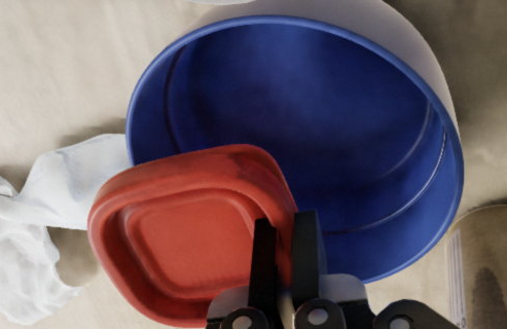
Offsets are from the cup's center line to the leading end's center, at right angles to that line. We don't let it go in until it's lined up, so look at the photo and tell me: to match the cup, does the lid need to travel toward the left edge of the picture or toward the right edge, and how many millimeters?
Toward the right edge, 16.3 mm
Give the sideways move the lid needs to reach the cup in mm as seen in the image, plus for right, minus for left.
+16.3 mm
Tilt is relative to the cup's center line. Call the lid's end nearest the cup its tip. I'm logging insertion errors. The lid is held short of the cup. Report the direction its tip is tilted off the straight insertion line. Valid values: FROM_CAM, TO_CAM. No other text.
FROM_CAM
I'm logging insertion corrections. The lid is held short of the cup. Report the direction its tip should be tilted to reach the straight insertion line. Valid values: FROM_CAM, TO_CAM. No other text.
TO_CAM
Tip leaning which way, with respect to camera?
Away from the camera.
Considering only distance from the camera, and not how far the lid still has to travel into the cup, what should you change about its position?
Move it closer to the camera
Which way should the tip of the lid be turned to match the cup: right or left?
Right
